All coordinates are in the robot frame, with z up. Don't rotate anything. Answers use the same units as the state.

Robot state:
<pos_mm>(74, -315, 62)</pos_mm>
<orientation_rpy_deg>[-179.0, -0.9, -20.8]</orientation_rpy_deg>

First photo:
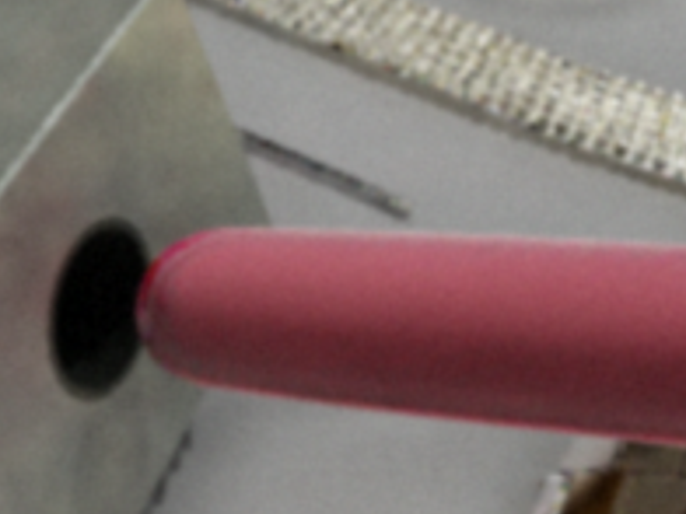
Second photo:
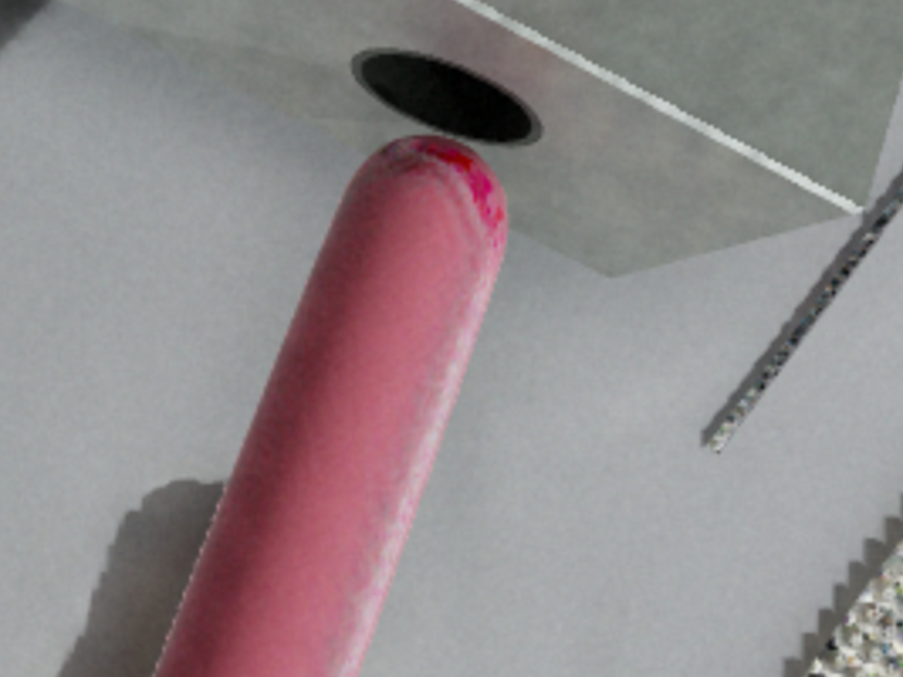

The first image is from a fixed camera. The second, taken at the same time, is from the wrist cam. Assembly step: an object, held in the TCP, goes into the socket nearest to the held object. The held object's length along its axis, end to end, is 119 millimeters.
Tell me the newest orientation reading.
[-179.0, -0.9, -20.8]
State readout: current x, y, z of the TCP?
(74, -315, 62)
